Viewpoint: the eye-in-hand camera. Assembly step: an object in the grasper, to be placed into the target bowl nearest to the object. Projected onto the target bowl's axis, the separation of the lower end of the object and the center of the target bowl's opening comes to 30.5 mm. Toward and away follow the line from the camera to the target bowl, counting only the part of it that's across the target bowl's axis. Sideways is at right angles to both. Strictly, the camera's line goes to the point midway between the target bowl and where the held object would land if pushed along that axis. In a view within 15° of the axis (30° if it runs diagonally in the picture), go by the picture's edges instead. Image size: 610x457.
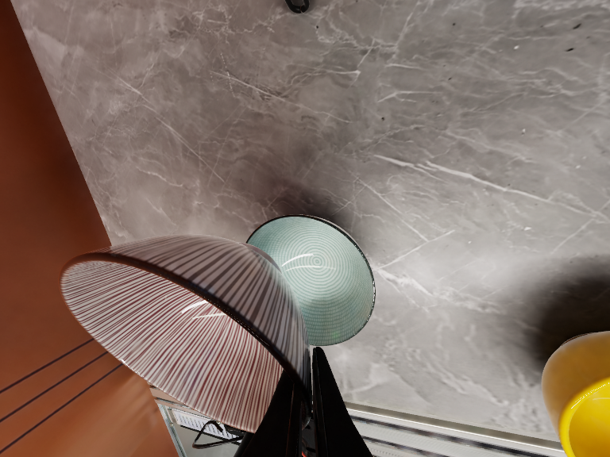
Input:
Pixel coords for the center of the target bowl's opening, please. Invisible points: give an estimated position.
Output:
(300,284)

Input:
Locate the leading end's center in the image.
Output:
(250,272)

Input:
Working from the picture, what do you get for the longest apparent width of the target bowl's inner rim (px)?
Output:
141 px

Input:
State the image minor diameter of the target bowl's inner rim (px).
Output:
115 px

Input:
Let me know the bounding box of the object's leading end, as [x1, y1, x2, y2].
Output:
[217, 241, 284, 299]

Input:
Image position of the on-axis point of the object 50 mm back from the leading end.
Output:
(195,343)

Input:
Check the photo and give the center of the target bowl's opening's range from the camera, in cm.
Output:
16.7 cm

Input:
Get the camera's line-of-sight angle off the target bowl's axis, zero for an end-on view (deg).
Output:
36.3°

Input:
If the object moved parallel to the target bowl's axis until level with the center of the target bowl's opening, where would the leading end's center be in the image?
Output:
(272,256)

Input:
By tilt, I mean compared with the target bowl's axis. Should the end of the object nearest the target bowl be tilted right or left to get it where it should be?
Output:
right

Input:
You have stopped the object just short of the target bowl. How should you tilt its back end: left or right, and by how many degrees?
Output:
Left, 11.7°

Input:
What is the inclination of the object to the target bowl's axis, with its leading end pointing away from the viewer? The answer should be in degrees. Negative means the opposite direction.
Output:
-9.3

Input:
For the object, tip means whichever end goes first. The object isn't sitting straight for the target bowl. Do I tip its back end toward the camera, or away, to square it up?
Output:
Toward
